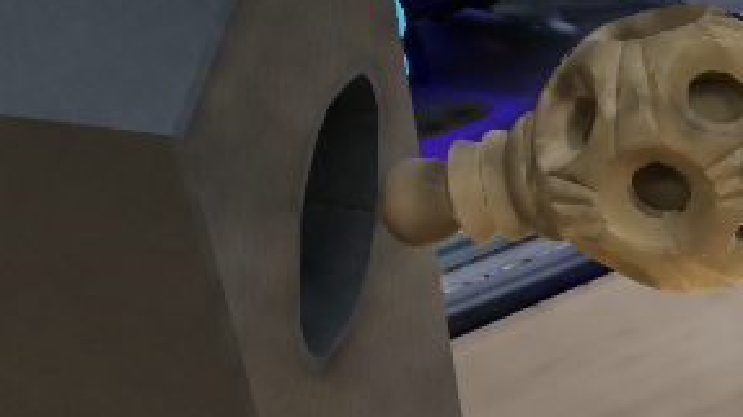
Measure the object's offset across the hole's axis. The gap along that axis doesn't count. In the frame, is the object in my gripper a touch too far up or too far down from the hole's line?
up
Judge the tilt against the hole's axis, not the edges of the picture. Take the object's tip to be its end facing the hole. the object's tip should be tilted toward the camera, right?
yes
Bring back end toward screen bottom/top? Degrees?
Toward screen bottom, 18.6°
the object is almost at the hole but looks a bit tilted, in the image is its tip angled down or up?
its tip is angled down.
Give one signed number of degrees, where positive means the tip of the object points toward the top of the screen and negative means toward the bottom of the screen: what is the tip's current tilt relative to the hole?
-18.6
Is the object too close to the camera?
No.
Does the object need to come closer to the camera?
Yes.
